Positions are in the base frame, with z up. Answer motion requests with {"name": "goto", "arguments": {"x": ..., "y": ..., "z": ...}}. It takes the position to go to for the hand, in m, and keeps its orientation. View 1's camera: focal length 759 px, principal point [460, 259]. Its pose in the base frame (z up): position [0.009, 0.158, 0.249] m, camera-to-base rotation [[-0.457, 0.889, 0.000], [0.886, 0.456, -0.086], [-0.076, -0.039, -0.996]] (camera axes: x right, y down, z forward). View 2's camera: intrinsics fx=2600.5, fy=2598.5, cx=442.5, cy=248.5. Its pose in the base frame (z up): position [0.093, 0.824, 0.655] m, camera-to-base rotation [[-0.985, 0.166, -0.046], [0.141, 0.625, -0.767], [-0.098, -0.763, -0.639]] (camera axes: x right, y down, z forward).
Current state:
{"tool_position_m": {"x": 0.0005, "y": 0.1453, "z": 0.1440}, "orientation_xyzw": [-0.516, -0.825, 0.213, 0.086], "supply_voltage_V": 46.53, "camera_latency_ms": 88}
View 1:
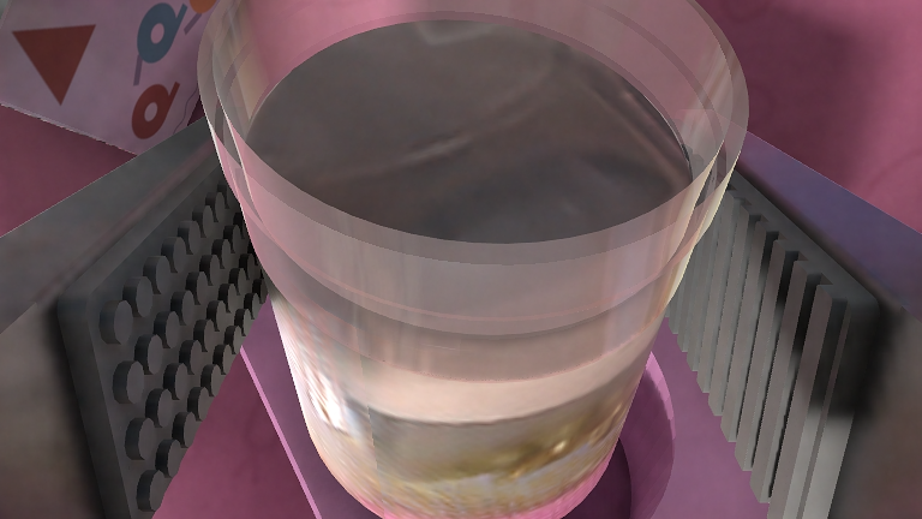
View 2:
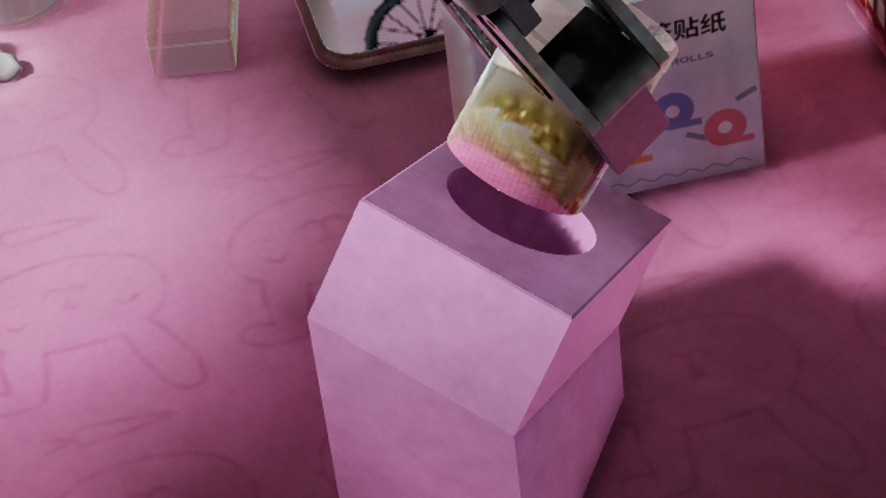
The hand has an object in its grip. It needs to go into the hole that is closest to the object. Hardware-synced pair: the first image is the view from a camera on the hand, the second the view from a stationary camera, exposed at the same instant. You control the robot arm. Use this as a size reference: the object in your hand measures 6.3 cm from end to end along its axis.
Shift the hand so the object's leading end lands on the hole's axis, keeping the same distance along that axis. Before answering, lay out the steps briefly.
Now at {"x": 0.0005, "y": 0.1453, "z": 0.1440}
Move by {"x": -0.0040, "y": 0.0087, "z": -0.0007}
x: 0.0005 - 0.0040 = -0.0035
y: 0.1453 + 0.0087 = 0.1540
z: 0.1440 - 0.0007 = 0.1433
So: {"name": "goto", "arguments": {"x": -0.0035, "y": 0.1540, "z": 0.1433}}

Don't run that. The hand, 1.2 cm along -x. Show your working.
Now at {"x": 0.0005, "y": 0.1453, "z": 0.1440}
Move by {"x": -0.0120, "y": 0.0000, "z": 0.0000}
x: 0.0005 - 0.0120 = -0.0115
y: 0.1453 + 0.0000 = 0.1453
z: 0.1440 + 0.0000 = 0.1440
So: {"name": "goto", "arguments": {"x": -0.0115, "y": 0.1453, "z": 0.1440}}
